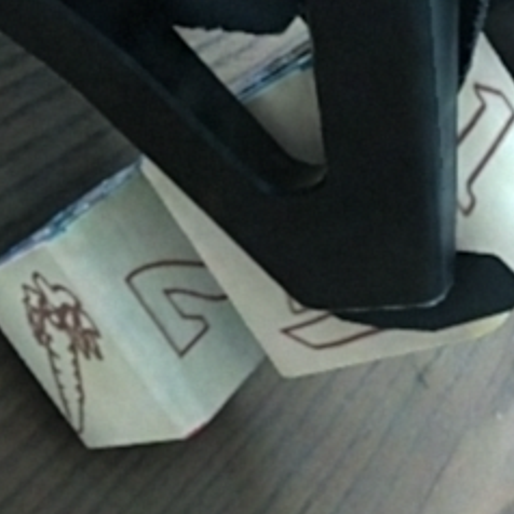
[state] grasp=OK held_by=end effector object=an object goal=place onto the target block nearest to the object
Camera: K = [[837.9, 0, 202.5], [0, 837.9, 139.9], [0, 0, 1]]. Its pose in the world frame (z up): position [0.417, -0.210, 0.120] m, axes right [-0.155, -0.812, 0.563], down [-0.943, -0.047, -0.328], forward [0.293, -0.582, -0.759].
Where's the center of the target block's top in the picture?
(197,268)
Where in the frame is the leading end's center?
(269,209)
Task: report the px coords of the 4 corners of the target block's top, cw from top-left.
(53,232), (197,123), (318,297), (198,436)
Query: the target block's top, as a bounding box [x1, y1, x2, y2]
[53, 123, 318, 436]
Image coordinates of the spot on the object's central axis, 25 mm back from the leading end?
(429,140)
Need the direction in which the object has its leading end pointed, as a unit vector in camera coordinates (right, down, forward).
[-0.61, 0.35, 0.71]
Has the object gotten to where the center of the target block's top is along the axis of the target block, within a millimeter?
No
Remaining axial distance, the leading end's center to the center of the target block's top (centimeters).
1.12 cm
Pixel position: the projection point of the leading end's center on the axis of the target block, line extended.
(249,248)
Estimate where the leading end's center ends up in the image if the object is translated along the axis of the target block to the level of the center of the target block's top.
(218,231)
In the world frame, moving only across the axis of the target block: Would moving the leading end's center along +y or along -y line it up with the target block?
+y
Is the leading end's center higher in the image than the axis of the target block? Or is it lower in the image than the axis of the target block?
Higher
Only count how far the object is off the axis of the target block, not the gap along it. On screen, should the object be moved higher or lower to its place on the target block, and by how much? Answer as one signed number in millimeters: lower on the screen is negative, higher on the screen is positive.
-3.6 mm
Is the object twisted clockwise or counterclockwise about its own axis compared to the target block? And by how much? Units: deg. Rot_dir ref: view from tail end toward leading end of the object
Clockwise, 0.4°
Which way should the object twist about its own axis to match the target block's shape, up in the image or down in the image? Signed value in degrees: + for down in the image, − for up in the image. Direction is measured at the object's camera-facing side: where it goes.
0.4
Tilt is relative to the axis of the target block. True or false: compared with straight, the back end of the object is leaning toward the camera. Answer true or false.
false
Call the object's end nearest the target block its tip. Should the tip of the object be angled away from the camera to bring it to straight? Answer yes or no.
yes
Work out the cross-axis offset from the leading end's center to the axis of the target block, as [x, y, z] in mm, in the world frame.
[-4.9, 4.3, 0.0]
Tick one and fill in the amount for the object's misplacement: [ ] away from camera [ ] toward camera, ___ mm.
Away from camera, 5.5 mm
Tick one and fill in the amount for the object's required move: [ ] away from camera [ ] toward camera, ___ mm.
Toward camera, 5.5 mm
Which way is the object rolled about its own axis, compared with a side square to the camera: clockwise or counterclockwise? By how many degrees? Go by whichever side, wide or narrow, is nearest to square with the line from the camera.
Counterclockwise, 14.7°
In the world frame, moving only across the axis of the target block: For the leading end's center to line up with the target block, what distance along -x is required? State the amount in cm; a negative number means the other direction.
0.49
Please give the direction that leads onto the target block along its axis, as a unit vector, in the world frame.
[0.00, 0.00, -1.00]
